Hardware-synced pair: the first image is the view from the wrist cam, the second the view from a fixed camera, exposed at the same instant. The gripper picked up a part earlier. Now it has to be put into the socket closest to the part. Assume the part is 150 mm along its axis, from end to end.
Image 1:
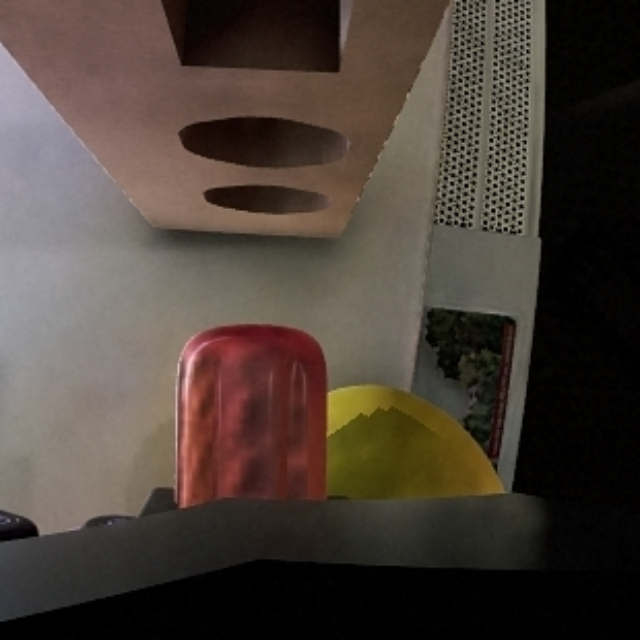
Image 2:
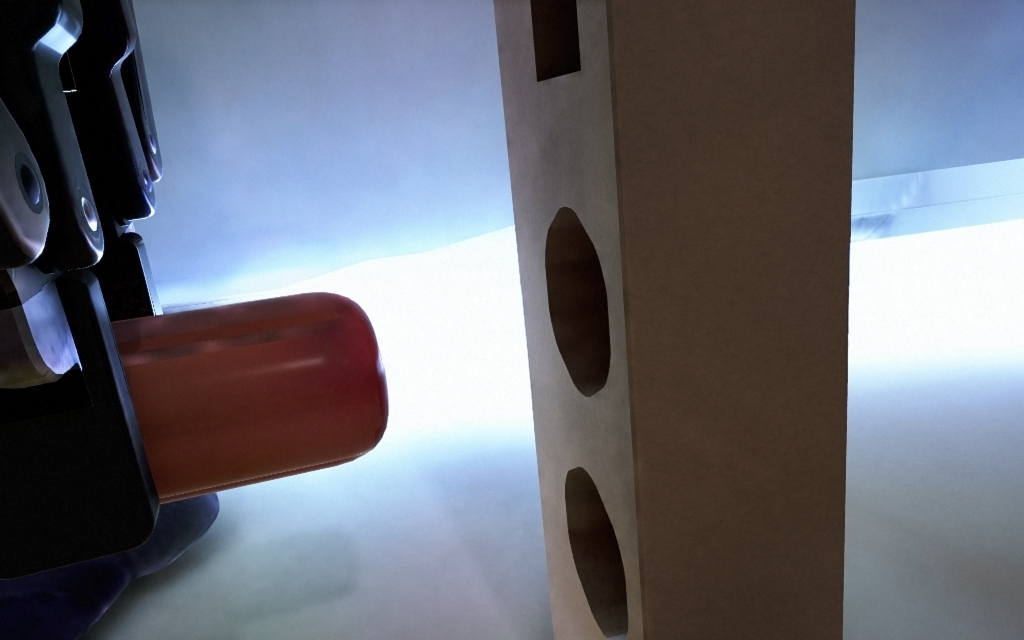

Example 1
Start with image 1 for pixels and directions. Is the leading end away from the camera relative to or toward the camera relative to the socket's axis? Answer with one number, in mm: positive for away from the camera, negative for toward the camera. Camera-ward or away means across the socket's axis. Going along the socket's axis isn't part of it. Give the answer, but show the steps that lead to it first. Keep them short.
Image 1: leading end at [253, 324], socket at [264, 145]
Image 2: leading end at [384, 368], socket at [574, 303]
Let g be the gap along the axis, d the offset away from image 1's camera, and s the offset to the right in image 1
s ≈ 0.1 mm
In image 1 it looks 34.7 mm out along the axis: 0.96 g + 0.29 d = 34.7
In image 2 it looks 5.8 mm across the axis (down is positive): 0.96 d + 0.28 s = 5.8
Solving: g = 34.3 mm, d = 6.0 mm
Final answer: 6.0
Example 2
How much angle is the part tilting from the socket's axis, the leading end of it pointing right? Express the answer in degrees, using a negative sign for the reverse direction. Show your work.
Leading end at [253, 324]
30 mm back along its center line: [251, 477]
If it were straight, that would be at [242, 476]
The difference has a component of 9.5 px right
At about 5.29 px/mm, that's 9.5 / 5.29 = 1.8 mm
Its tail end leans asin(1.8 / 30) = 3° that way, so its leading end points left
Final answer: -3
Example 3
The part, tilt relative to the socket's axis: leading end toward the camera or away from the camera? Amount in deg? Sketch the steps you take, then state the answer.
If it were straight, the part would be seen about 87° from end-on
It's seen about 87° from end-on
Its tail end leans 87 - 87 = 0°
Final answer: 0 deg
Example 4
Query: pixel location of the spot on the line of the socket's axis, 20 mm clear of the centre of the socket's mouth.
[257, 246]
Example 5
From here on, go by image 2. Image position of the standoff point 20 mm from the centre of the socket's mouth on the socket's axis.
[464, 320]
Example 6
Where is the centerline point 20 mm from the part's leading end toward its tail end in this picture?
[261, 390]
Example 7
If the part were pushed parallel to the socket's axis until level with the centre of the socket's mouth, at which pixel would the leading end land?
[576, 335]
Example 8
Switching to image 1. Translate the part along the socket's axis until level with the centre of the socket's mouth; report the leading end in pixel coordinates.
[264, 153]
